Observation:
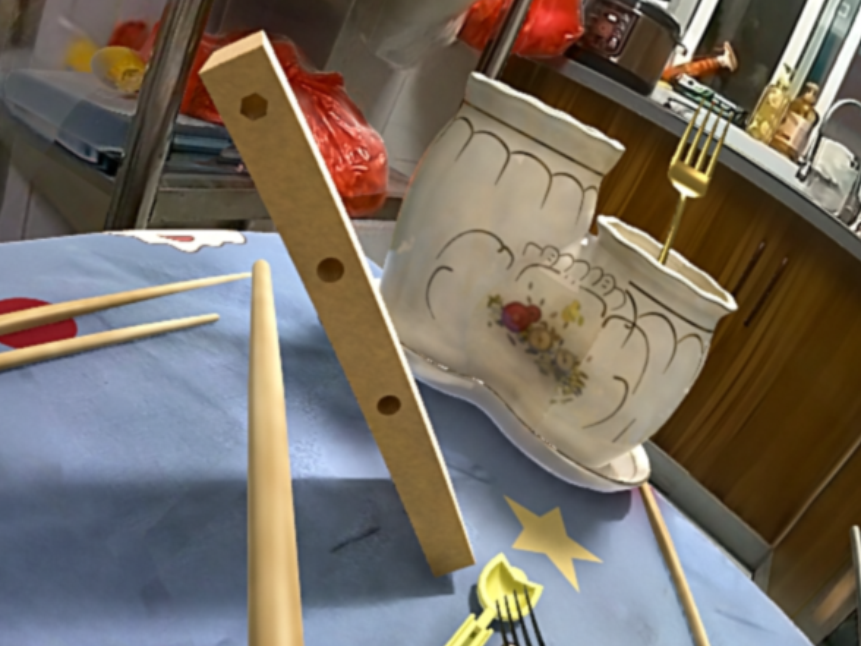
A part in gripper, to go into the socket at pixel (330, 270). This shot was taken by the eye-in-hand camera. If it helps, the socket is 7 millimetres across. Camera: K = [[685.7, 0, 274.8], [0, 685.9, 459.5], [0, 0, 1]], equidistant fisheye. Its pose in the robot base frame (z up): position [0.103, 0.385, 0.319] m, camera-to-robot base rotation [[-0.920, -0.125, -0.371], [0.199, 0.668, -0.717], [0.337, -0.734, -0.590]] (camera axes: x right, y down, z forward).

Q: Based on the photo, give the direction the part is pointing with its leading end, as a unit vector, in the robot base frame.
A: [-0.18, -0.98, 0.00]

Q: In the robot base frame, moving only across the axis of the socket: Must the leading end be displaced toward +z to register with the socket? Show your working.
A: Move to the right ≈ 16.3 mm, along [-0.88, 0.17, 0.45]
Move further from the camera ≈ 10.3 mm, along [-0.44, 0.09, -0.89]
z: 16.3 × 0.45 + 10.3 × -0.89 = -1.8 mm
Answer: no

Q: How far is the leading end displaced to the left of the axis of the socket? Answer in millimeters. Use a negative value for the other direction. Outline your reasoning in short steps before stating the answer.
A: Leading end at (260, 265), socket at (330, 270)
Gap along the axis ≈ 16.1 mm
Pushed straight in, it lands at (260, 240)
Its miss has a component of 65.5 px to the left
Scale that way ≈ 4.0 px/mm
Offset = 65.5 / 4.0 = 16.4 mm
Answer: 16.4

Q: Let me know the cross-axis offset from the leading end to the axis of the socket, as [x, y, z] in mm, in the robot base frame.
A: [-18.9, 3.7, -1.8]

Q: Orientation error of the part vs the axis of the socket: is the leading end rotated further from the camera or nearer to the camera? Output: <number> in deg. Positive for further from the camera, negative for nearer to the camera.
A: -1

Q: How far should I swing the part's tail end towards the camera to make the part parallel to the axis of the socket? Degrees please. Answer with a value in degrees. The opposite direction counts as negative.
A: 1

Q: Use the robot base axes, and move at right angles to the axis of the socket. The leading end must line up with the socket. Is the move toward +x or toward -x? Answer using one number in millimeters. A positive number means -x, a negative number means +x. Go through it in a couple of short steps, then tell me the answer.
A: Move to the right ≈ 16.3 mm, along [-0.88, 0.17, 0.45]
Move further from the camera ≈ 10.3 mm, along [-0.44, 0.09, -0.89]
x: 16.3 × -0.88 + 10.3 × -0.44 = -18.9 mm
Answer: 18.9

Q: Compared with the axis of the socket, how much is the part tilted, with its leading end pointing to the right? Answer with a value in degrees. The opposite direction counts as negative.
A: -1

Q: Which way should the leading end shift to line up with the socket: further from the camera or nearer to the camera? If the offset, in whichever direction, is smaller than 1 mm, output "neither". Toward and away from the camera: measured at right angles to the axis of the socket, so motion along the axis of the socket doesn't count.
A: further

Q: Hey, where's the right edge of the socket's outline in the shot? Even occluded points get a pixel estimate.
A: (344, 268)

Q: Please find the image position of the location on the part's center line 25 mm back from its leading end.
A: (262, 315)

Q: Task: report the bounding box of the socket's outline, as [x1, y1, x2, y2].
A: [316, 257, 344, 282]

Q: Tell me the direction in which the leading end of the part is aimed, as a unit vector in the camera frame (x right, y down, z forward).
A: [-0.03, -0.64, 0.77]

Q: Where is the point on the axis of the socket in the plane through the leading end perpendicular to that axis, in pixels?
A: (336, 297)
